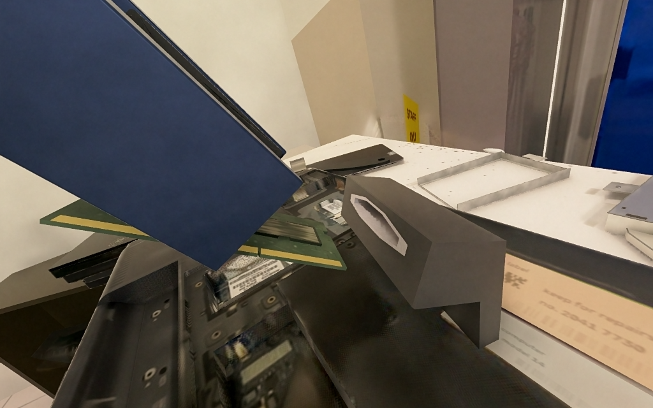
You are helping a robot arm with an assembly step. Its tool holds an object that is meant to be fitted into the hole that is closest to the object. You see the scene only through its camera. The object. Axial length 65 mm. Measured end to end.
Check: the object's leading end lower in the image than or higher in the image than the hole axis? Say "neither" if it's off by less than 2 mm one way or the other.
Lower
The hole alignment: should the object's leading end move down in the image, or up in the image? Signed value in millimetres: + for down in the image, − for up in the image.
-8.6
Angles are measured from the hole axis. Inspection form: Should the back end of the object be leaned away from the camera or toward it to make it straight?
The back end should be leaned 4.8° away from the camera.
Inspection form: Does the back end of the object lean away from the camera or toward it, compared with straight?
The back end leans 4.8° toward the camera.
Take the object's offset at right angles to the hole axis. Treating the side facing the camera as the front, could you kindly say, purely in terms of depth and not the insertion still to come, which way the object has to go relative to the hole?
Toward the front
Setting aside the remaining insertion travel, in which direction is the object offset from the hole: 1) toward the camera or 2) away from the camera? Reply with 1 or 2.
2
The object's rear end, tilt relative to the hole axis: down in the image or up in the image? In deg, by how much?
11.4° up
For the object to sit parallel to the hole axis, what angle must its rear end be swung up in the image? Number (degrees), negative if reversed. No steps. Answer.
-11.4
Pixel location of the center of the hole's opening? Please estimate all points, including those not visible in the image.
(372, 216)
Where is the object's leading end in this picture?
(332, 242)
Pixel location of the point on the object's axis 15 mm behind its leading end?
(289, 234)
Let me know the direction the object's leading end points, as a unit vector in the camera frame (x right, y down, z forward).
[0.91, 0.23, 0.34]
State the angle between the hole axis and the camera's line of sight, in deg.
62.5
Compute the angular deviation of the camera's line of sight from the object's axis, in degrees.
67.0
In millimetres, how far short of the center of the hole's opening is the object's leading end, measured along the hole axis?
12.7 mm
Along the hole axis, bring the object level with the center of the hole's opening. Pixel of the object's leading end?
(367, 242)
